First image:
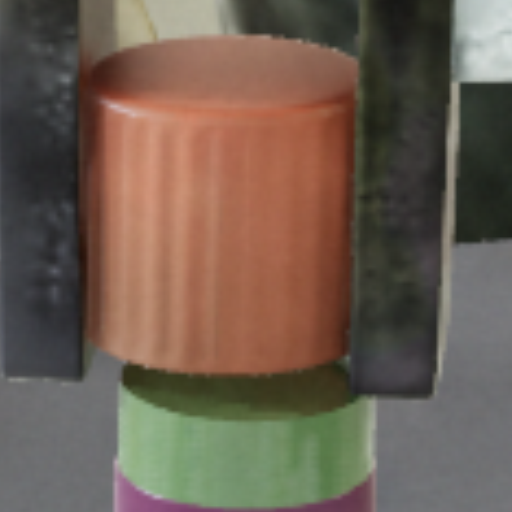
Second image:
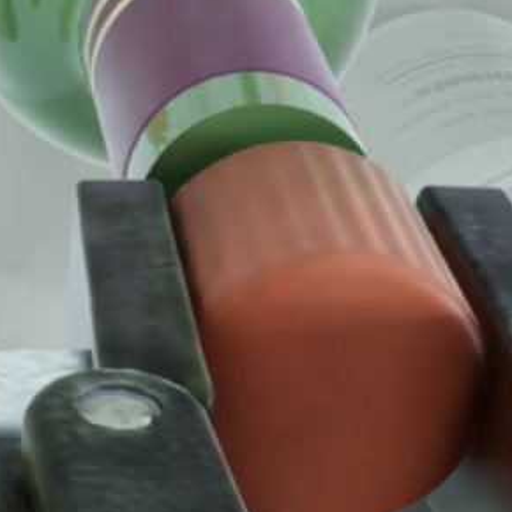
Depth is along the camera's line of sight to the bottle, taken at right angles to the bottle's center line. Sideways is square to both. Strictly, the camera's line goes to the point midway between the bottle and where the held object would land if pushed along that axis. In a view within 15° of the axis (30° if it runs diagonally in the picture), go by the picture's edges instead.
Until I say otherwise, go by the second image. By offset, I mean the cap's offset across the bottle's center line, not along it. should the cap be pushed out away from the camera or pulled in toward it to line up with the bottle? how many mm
pulled in toward the camera, 4.2 mm
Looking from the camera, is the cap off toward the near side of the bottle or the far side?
Far side
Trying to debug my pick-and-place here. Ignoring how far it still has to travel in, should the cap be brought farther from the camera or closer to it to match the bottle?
Closer
